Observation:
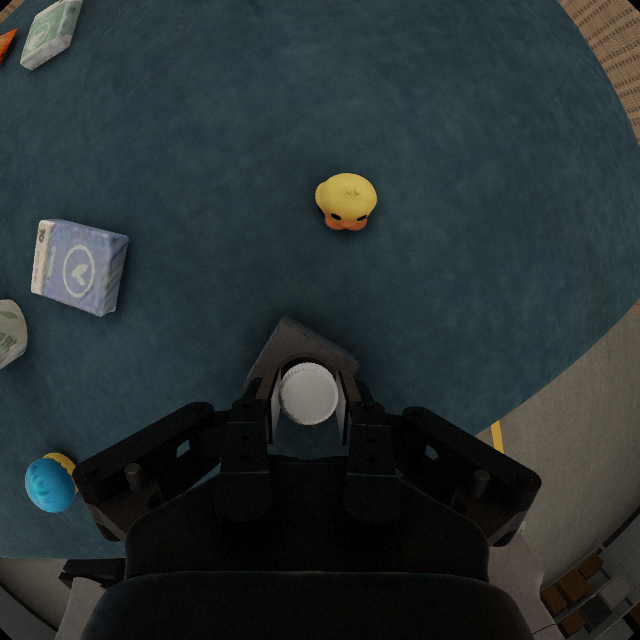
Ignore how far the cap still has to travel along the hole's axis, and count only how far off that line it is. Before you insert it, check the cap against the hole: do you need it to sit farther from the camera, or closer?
Farther

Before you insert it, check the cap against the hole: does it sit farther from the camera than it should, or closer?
Closer

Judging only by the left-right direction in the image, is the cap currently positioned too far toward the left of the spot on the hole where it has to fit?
No

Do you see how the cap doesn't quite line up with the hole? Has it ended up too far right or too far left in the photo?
It's ended up too far right.

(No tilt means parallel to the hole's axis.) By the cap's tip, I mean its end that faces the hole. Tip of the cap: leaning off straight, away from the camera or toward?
Away
